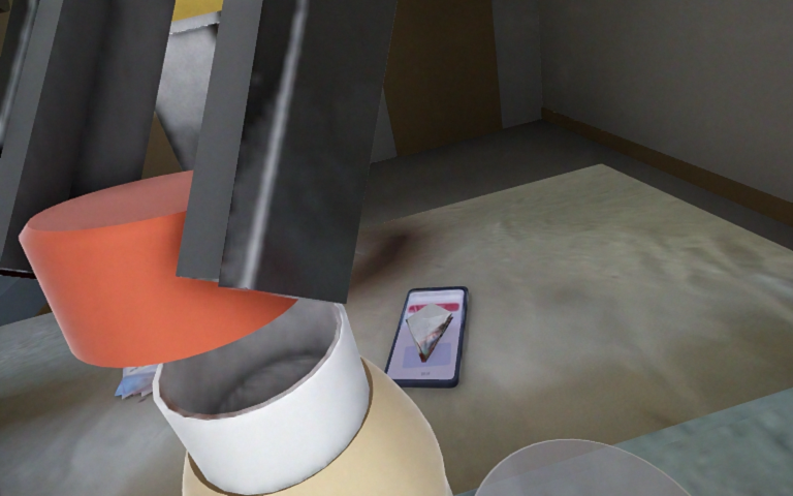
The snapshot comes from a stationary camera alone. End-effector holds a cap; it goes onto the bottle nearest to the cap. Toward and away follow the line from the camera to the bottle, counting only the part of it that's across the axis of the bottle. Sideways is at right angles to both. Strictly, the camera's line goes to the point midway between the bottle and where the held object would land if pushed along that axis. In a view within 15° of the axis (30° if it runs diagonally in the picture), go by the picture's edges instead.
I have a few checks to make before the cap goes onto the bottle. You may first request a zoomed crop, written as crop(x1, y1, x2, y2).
crop(0, 36, 460, 496)
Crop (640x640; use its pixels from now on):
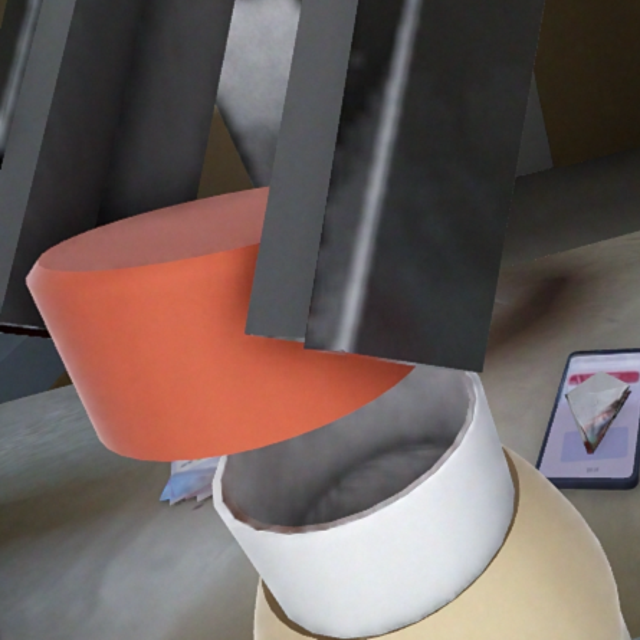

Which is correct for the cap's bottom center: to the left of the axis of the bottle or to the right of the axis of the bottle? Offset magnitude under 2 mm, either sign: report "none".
left

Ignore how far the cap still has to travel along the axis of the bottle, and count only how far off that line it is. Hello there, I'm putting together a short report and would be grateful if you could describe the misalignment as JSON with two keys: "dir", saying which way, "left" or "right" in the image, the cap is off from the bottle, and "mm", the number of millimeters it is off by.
{"dir": "left", "mm": 5}

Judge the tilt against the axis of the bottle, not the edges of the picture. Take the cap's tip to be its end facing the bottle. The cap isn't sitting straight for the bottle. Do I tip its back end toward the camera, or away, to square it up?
Toward

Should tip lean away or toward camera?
away

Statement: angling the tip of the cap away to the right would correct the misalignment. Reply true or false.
true

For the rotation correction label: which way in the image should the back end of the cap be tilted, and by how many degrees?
Left, 8°

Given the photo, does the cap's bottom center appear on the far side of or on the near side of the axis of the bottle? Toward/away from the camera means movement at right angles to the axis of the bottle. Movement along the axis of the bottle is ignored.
far side

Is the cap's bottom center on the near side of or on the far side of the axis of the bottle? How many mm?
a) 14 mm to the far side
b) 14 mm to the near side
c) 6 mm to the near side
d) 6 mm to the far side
d

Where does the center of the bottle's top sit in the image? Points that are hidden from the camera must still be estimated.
[352, 426]

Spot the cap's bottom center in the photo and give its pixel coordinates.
[277, 364]

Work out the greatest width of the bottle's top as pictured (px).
294 px

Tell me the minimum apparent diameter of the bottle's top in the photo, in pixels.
156 px

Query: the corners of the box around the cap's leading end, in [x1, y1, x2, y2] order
[98, 303, 430, 460]

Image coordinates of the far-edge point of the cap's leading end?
[257, 320]

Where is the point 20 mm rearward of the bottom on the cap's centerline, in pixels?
[228, 215]

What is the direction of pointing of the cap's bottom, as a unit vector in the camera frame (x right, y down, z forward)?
[0.13, 0.92, 0.37]

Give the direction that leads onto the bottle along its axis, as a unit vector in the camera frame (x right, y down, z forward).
[0.20, 0.85, 0.49]

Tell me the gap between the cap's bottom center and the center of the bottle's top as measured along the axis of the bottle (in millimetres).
10 mm

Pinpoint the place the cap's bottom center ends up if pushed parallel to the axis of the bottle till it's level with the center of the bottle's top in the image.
[307, 422]

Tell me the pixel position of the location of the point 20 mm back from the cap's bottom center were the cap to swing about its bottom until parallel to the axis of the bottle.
[205, 225]
